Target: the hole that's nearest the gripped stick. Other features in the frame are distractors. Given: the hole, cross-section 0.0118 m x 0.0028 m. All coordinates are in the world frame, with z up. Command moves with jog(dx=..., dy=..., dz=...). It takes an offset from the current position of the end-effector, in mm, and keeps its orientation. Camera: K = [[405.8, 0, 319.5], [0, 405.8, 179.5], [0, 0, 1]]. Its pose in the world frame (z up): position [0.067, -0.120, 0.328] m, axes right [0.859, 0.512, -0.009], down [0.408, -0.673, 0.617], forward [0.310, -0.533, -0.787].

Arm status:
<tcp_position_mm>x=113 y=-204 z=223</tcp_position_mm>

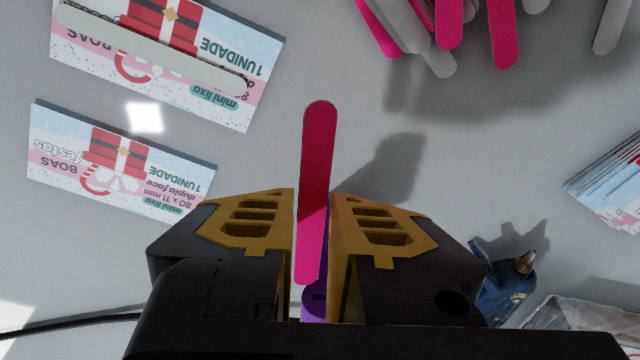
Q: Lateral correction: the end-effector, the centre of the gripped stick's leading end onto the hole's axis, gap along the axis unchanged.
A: jog(dx=8, dy=4, dz=-3)
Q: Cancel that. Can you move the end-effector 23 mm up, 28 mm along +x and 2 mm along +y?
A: jog(dx=28, dy=2, dz=23)
